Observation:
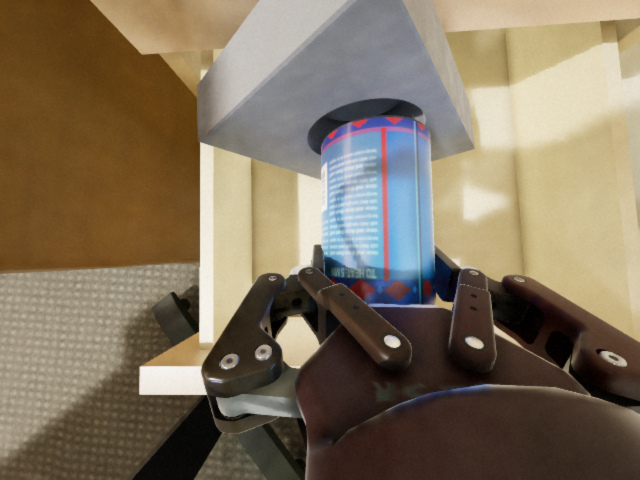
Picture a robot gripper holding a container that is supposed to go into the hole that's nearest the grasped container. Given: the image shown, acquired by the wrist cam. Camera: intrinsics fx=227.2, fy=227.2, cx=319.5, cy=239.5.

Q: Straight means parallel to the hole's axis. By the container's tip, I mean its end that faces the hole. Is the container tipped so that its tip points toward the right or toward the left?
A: Its tip points toward the right.
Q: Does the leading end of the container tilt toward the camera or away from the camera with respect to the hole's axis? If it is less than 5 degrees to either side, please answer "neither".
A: neither
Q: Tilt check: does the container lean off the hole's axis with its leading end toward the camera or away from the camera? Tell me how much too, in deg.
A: away, 1 degree
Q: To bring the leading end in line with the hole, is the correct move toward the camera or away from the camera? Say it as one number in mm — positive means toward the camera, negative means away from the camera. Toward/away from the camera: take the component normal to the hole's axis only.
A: 10.0
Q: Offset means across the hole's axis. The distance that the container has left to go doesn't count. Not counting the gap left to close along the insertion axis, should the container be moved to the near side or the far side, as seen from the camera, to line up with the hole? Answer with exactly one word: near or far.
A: near
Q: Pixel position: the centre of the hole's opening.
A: (363, 137)
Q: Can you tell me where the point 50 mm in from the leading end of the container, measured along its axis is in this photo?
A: (374, 215)
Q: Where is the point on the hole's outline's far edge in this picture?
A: (366, 159)
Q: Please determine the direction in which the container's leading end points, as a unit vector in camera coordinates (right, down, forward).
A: [0.00, -1.00, 0.07]
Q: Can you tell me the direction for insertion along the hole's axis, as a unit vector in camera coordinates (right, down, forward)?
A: [-0.06, -1.00, 0.06]
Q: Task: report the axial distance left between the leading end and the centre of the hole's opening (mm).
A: 2.6 mm
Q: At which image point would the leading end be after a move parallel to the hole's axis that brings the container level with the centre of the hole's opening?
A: (372, 142)
